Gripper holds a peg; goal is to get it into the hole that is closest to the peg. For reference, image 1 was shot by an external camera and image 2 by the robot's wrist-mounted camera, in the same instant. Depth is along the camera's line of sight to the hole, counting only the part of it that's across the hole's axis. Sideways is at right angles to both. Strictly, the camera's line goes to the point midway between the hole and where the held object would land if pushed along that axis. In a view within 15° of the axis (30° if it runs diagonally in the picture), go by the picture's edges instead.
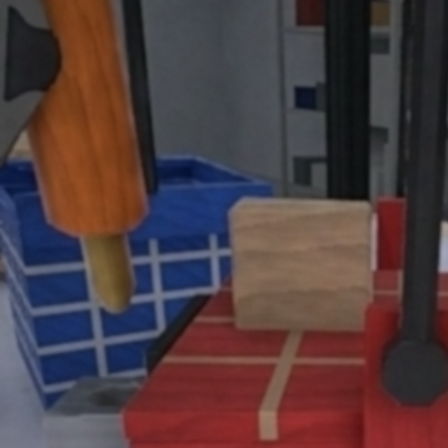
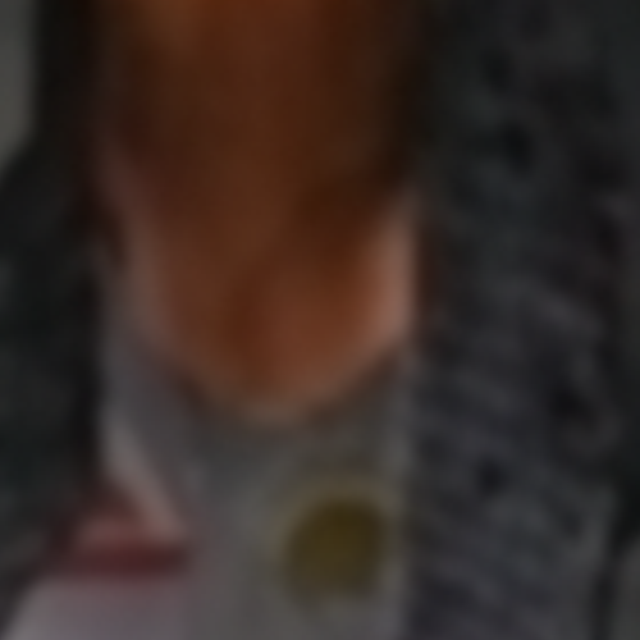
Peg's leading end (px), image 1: (118, 309)
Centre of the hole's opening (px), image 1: (117, 394)
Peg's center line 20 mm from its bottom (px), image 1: (94, 191)
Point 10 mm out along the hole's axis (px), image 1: (110, 340)
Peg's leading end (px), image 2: (277, 394)
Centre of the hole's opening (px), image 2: (327, 522)
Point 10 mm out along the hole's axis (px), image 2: (298, 460)
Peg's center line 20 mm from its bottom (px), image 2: (271, 241)
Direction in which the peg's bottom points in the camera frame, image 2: [-0.02, 0.48, 0.88]
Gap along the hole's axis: 15.4 mm
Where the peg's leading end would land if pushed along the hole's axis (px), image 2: (323, 494)
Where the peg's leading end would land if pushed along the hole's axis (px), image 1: (128, 394)
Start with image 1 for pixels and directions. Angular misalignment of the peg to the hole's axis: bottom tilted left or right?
Right
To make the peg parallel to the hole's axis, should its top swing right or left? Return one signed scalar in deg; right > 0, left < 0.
4
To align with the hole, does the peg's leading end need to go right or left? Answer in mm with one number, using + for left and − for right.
1.7
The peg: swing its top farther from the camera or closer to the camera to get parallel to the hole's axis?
Farther
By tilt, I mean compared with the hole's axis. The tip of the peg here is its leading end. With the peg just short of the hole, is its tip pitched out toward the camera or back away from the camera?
Back away from the camera
